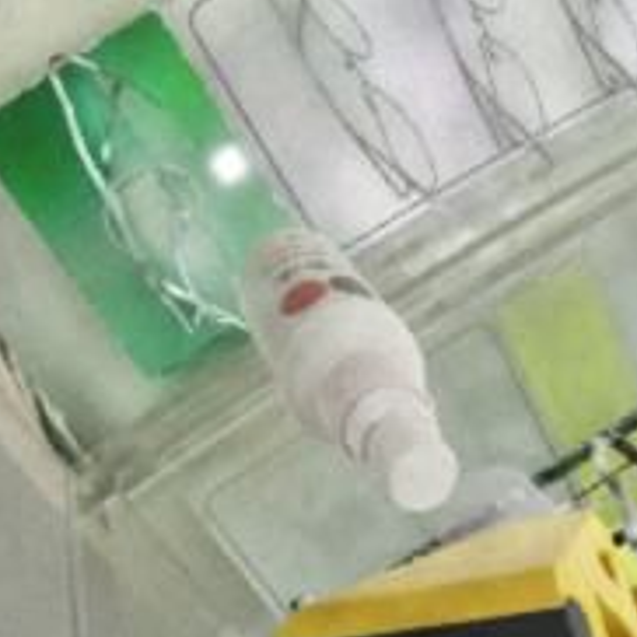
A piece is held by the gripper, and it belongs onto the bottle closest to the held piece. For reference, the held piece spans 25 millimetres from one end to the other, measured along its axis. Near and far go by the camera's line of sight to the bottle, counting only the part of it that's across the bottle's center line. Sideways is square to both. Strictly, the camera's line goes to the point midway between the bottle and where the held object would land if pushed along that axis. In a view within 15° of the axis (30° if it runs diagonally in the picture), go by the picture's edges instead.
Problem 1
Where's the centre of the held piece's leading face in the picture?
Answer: (485, 515)

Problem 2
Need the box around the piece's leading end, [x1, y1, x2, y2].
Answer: [436, 466, 533, 562]

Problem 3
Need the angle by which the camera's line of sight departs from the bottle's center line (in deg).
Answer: 33°

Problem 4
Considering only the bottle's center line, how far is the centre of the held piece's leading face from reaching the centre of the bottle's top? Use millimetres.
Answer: 18.1 mm

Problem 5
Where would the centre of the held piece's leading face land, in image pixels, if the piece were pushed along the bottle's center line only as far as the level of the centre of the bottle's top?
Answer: (446, 462)

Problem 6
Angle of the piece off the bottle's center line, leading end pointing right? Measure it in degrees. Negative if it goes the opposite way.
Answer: -5

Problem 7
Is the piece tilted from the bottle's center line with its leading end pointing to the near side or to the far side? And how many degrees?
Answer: Near side, 6°

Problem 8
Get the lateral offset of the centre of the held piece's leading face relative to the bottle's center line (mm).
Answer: 4.7 mm
